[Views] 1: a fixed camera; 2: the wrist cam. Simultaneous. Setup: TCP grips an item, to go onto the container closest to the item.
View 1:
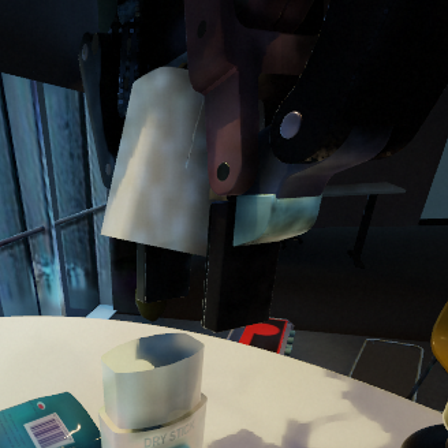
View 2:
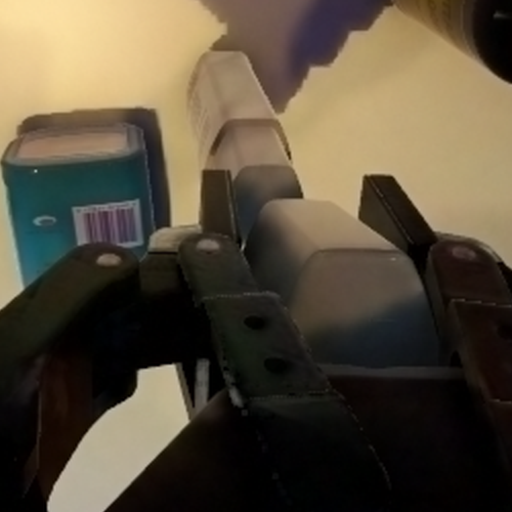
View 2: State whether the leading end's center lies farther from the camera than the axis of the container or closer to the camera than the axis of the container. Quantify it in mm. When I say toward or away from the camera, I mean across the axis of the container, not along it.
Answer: 4.8 mm closer
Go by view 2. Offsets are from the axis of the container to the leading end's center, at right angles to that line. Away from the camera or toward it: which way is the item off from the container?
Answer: toward
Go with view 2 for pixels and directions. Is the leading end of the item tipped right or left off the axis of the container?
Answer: left
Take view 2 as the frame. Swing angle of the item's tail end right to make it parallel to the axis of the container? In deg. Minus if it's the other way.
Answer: -5
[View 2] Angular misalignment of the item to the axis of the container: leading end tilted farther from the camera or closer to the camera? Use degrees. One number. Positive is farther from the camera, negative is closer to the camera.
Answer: +19
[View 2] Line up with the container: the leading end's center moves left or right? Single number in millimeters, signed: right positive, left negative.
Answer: -2.9
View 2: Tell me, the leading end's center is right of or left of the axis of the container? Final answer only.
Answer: right
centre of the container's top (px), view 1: (152, 350)
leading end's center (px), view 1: (167, 248)
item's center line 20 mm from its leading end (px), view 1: (185, 184)
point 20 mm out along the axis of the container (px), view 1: (152, 301)
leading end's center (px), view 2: (297, 297)
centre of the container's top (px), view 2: (262, 227)
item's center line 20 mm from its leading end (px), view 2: (319, 331)
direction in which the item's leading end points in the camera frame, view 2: [-0.05, -0.07, 1.00]
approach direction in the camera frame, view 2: [-0.06, -0.40, 0.91]
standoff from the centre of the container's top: 37.9 mm
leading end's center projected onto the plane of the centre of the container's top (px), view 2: (267, 210)
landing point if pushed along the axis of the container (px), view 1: (166, 347)
